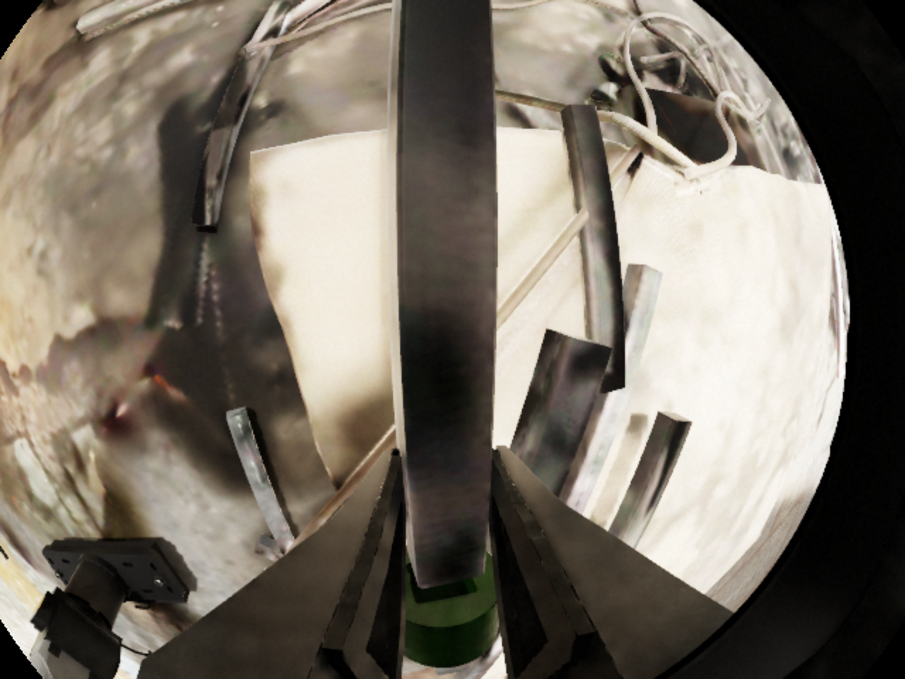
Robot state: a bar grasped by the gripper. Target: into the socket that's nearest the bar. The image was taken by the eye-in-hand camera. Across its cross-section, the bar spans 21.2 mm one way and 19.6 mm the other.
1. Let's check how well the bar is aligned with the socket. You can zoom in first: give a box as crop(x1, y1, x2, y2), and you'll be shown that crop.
crop(240, 279, 640, 679)
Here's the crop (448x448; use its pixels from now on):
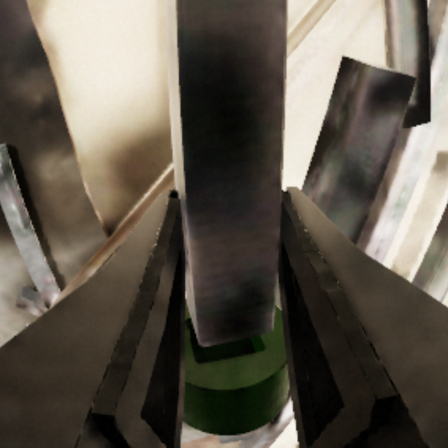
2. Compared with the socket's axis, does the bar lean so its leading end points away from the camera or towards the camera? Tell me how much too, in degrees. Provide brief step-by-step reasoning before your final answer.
If it were straight, the bar would be seen about 42° from end-on
It's seen about 41° from end-on
Its tail end leans 42 - 41 = 1° towards the camera, so its leading end points away from the camera
Answer: 1° away
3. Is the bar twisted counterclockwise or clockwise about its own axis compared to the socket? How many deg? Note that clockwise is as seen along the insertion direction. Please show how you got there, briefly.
Across its leading end, its midline runs from (192, 322) to (263, 308)
Matched to the socket, that would run from (192, 322) to (263, 309)
So it's rolled about 1° counterclockwise
Answer: 1° counterclockwise
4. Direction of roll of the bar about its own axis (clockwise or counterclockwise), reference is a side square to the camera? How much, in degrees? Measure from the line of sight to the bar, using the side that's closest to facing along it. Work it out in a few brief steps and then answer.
Across its leading end, its midline runs from (192, 322) to (263, 308)
Square to the camera, that would run from (191, 316) to (265, 314)
So it's rolled about 14° counterclockwise
Answer: 14° counterclockwise
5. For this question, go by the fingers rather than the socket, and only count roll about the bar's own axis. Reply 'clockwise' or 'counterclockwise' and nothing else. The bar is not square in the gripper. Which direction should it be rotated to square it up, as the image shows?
clockwise
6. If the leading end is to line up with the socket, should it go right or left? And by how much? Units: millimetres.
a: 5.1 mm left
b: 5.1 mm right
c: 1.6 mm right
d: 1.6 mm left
d
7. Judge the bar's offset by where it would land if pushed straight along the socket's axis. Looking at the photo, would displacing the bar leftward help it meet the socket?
Yes
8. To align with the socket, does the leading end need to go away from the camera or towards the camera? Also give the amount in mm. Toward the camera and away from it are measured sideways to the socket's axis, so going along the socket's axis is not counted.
4.7 mm away
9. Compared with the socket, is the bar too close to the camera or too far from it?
Too close
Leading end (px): (228, 316)
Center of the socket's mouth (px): (224, 334)
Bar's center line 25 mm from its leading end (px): (226, 253)
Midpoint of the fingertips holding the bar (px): (229, 209)
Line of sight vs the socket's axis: 40°
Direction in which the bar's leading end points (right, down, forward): [0.01, 0.97, 0.24]
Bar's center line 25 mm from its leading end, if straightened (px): (225, 252)
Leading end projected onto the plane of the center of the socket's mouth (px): (229, 345)
